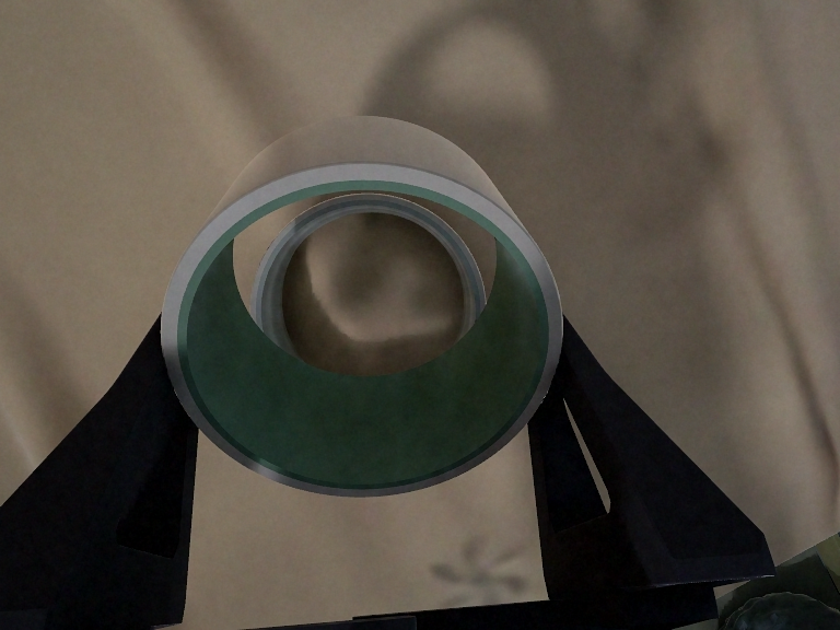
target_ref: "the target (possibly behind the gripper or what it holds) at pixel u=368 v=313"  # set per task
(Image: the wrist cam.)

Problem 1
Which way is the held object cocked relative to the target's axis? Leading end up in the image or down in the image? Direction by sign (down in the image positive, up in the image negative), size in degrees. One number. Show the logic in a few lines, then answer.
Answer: Leading end at (367, 270)
30 mm back along its center line: (368, 323)
If it were straight, that would be at (359, 275)
The difference has a component of 48.5 px down in the image
At about 4.13 px/mm, that's 48.5 / 4.13 = 11.7 mm
Its tail end leans asin(11.7 / 30) = 23° that way, so its leading end points up in the image
Final answer: -23
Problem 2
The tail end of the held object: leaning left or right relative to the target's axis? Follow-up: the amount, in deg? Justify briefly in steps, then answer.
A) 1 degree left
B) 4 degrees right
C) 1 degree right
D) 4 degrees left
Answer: Leading end at (367, 270)
30 mm back along its center line: (368, 323)
If it were straight, that would be at (359, 275)
The difference has a component of 7.9 px right
At about 4.15 px/mm, that's 7.9 / 4.15 = 1.9 mm
Its tail end leans asin(1.9 / 30) = 4° that way, so its leading end points left
Final answer: B
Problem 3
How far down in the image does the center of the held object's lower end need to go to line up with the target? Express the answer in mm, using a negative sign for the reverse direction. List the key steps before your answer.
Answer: Leading end at (367, 270), target at (368, 313)
Gap along the axis ≈ 32.6 mm
Pushed straight on, it lands at (374, 267)
Its miss has a component of 46.7 px up in the image
Scale that way ≈ 2.81 px/mm
Offset = 46.7 / 2.81 = 16.6 mm
Final answer: 16.6
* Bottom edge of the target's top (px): (370, 429)
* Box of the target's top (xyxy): [249, 193, 485, 428]
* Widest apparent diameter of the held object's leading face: 300 px
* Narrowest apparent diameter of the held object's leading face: 273 px
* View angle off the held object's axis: 25 degrees
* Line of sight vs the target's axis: 8 degrees
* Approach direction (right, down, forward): [-0.03, -0.12, 0.99]
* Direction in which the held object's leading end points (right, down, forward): [-0.09, -0.50, 0.86]
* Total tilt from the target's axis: 23 degrees
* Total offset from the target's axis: 16.7 mm
